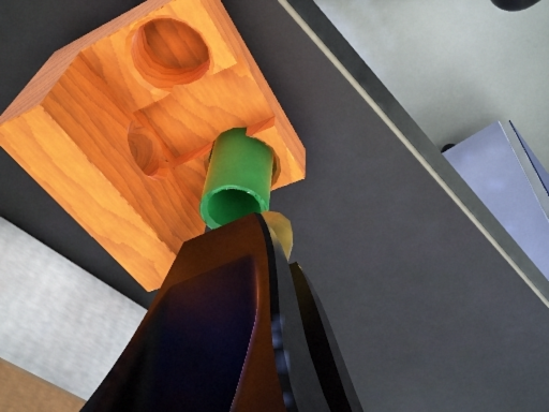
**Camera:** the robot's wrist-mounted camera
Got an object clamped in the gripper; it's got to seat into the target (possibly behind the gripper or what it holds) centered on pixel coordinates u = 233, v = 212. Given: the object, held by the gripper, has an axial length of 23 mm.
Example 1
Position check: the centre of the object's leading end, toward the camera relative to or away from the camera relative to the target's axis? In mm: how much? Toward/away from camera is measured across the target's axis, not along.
toward, 6.9 mm
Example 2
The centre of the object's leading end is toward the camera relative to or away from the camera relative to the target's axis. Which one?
toward
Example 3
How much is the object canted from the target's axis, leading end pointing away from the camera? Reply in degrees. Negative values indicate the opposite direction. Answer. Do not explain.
-8.1
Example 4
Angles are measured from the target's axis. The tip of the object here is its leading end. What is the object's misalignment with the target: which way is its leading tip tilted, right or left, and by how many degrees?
Right, 9.9 degrees
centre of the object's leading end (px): (273, 222)
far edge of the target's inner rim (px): (231, 233)
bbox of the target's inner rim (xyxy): [204, 189, 262, 233]
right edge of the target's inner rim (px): (262, 216)
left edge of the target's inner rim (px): (203, 209)
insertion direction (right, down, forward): [0.05, -0.66, 0.75]
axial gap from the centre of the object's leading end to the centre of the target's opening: 9.0 mm
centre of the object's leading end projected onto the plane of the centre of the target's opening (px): (275, 197)
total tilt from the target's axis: 12.8°
